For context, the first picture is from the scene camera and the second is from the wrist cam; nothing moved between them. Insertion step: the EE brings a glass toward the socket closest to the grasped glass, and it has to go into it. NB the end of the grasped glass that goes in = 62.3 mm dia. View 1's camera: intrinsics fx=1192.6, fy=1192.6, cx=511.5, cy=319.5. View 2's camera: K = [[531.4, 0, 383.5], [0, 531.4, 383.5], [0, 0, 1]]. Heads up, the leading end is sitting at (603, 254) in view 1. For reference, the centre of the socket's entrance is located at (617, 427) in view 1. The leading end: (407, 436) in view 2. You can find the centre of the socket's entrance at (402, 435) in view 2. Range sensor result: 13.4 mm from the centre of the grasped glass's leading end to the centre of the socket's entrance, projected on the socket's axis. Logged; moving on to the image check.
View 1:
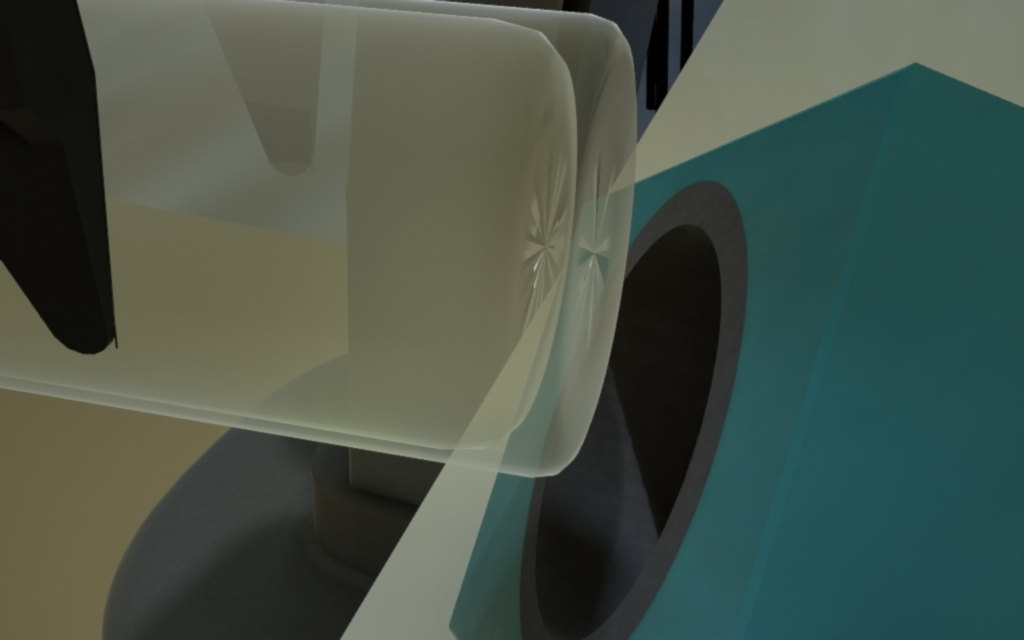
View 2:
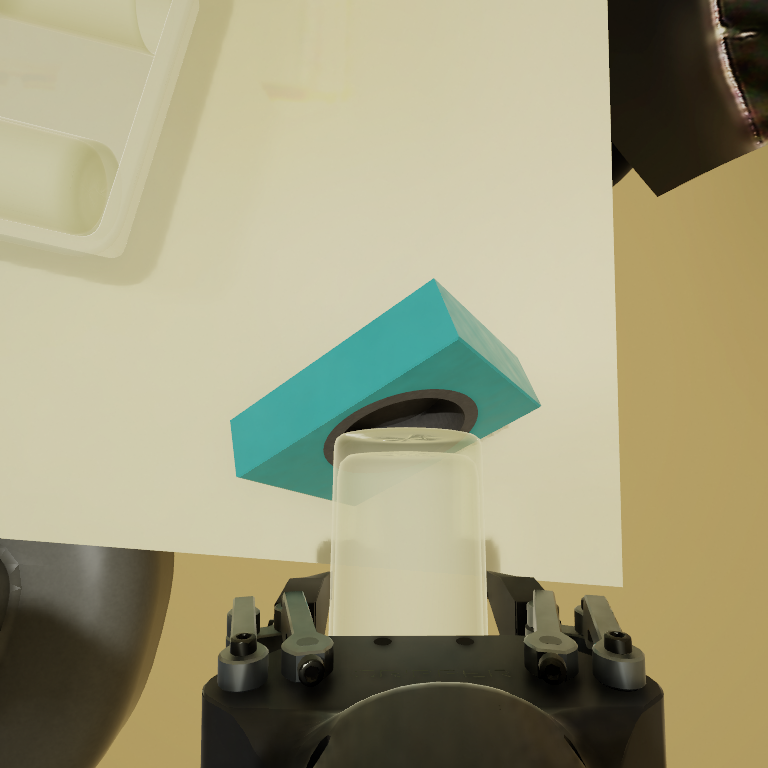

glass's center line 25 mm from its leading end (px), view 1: (427, 231)
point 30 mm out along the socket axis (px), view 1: (424, 363)
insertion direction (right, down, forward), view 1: [0.93, 0.32, 0.19]
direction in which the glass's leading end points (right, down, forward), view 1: [0.97, 0.14, -0.21]
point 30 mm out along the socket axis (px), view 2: (419, 492)
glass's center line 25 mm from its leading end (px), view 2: (407, 495)
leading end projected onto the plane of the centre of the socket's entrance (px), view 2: (399, 409)
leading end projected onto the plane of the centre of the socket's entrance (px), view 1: (692, 286)

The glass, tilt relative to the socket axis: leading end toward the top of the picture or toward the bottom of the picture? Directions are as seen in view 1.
up

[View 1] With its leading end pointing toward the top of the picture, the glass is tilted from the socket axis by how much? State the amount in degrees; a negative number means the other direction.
+11

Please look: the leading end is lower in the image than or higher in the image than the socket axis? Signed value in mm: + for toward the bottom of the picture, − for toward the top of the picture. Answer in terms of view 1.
-22.4

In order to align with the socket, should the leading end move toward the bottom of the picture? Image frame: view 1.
yes

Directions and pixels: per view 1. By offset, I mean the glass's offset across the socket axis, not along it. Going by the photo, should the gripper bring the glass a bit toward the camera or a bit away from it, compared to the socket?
A bit away from the camera, 10.9 mm.

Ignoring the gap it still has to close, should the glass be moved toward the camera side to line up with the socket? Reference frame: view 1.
No

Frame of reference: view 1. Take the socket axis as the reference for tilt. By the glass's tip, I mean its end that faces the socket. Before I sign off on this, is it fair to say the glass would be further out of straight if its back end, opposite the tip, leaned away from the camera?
Yes
